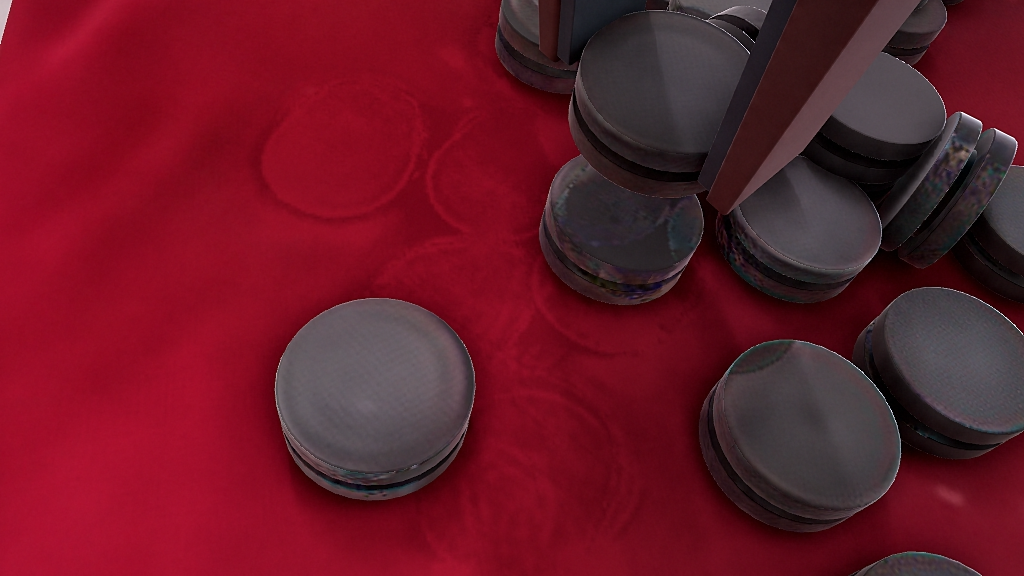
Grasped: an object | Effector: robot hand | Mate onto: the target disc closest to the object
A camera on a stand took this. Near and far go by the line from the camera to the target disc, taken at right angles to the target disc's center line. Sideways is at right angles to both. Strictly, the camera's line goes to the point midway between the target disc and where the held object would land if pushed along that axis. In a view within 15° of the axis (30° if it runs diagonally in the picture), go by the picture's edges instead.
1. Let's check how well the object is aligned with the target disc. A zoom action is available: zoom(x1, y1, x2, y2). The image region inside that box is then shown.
zoom(500, 0, 820, 320)
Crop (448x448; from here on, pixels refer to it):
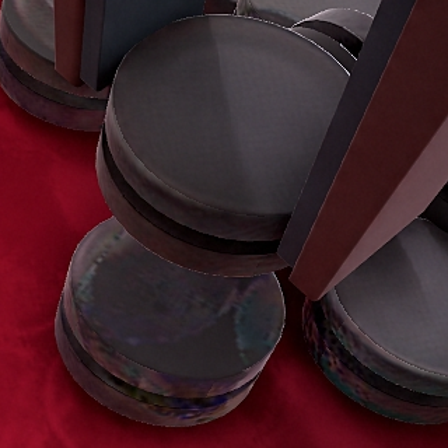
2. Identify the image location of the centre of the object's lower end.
(216, 176)
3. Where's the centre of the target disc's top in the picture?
(178, 287)
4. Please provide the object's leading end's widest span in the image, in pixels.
246 px
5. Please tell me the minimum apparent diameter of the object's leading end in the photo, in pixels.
187 px
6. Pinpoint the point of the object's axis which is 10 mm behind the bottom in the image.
(237, 124)
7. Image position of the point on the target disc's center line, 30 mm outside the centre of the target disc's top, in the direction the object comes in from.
(244, 132)
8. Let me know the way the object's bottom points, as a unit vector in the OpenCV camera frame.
[-0.09, 0.46, 0.88]
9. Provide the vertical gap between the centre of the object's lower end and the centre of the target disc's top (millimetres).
20.0 mm
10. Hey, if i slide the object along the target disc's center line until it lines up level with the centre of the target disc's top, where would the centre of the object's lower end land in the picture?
(176, 274)
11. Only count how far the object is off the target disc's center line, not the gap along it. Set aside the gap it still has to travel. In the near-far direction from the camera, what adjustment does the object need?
Move it nearer the camera.
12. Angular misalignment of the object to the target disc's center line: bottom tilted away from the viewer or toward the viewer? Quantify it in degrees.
Away, 8 degrees
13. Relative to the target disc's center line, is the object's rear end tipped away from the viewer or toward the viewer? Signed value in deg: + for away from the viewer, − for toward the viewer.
-8
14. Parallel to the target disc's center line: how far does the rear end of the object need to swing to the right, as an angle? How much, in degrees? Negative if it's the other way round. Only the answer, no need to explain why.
0
